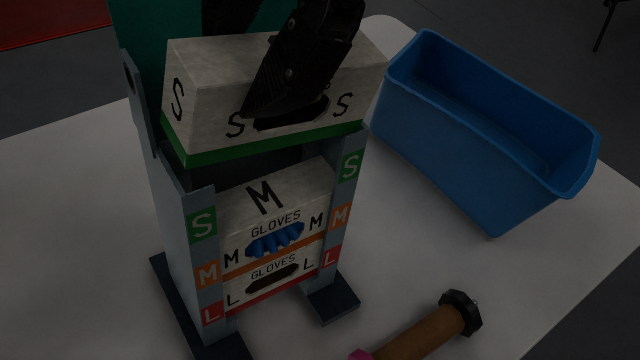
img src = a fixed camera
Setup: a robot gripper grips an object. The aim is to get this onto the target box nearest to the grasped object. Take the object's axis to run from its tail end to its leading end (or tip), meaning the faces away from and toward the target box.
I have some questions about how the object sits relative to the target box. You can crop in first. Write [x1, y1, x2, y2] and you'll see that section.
[120, 10, 410, 300]
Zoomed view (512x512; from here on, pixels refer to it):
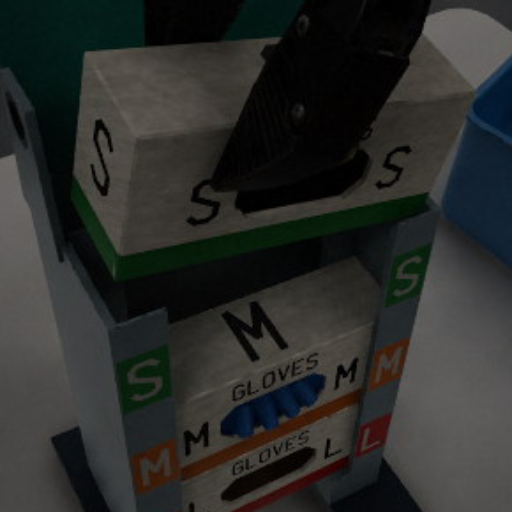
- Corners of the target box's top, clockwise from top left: (92, 351), (355, 253), (403, 311), (131, 425)
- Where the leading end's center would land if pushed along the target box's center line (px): (254, 329)
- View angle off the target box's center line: 40°
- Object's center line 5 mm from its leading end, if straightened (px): (259, 198)
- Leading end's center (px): (258, 207)
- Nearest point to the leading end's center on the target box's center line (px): (258, 208)
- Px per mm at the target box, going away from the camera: 1.6
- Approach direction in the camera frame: [-0.10, 0.66, 0.74]
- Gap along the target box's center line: 77.2 mm
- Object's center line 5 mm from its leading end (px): (261, 198)

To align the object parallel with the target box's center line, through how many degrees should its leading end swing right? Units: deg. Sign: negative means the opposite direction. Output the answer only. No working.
+11

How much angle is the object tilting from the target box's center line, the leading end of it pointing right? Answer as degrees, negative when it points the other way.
-11
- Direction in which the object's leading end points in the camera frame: [-0.29, 0.65, 0.70]
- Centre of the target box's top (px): (254, 330)
